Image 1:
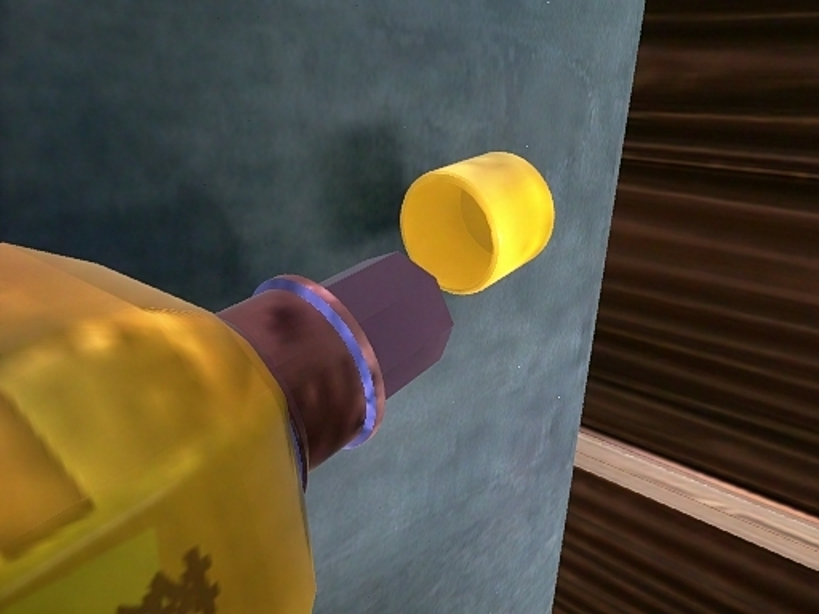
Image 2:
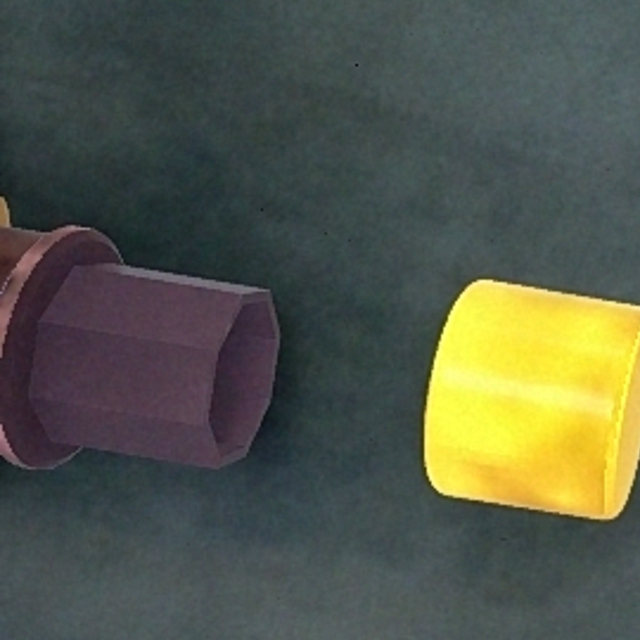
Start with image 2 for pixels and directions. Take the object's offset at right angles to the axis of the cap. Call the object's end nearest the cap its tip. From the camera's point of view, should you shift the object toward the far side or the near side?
The far side

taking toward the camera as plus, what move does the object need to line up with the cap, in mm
-9.9 mm

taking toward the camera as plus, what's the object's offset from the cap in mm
+9.9 mm

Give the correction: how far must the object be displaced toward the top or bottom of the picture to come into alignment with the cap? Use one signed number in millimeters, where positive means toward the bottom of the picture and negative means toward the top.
-3.7 mm

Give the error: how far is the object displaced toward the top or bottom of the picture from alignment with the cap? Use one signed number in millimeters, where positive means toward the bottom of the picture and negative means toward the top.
+3.7 mm
